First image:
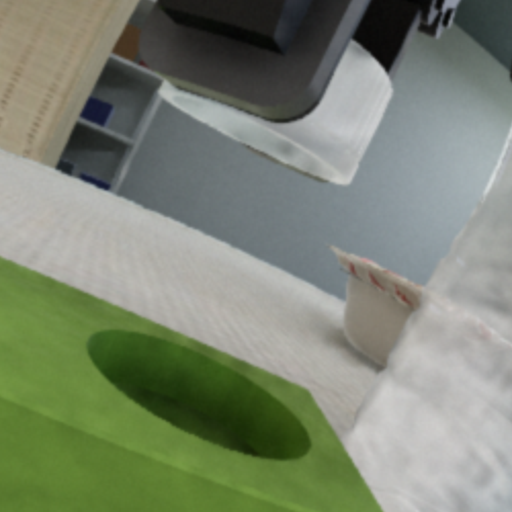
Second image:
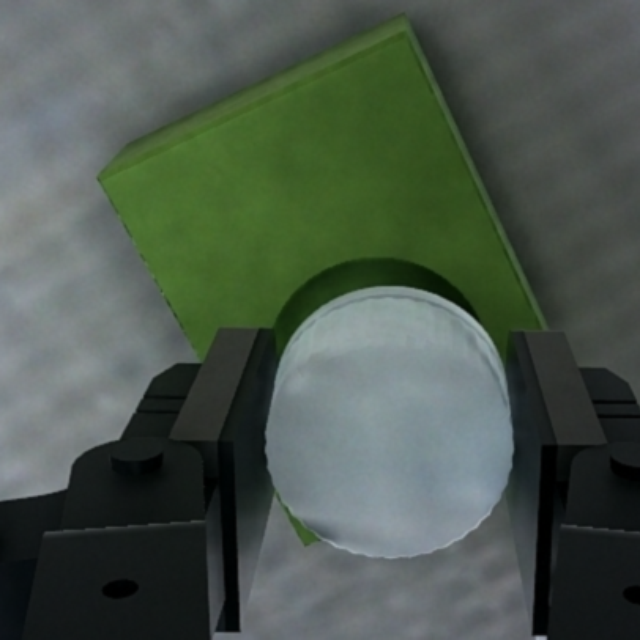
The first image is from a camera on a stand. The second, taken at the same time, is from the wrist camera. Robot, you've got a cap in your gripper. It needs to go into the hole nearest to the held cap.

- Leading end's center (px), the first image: (253, 137)
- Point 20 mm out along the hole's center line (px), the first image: (263, 264)
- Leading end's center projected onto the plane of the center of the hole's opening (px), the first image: (150, 352)

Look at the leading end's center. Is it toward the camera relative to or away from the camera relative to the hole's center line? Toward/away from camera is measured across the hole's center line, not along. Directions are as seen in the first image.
Away

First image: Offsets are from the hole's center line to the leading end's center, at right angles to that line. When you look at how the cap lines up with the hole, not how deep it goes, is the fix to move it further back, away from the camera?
No
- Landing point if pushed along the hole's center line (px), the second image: (391, 303)

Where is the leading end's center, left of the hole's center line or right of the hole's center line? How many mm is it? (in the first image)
Left, 9.4 mm

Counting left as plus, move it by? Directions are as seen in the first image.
-9.4 mm
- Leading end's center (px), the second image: (390, 396)
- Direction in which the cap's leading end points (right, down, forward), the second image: [0.03, -0.35, 0.94]
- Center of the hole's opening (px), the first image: (202, 387)
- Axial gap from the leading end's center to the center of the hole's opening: 36.2 mm
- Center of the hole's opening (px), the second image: (377, 364)
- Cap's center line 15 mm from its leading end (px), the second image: (387, 449)
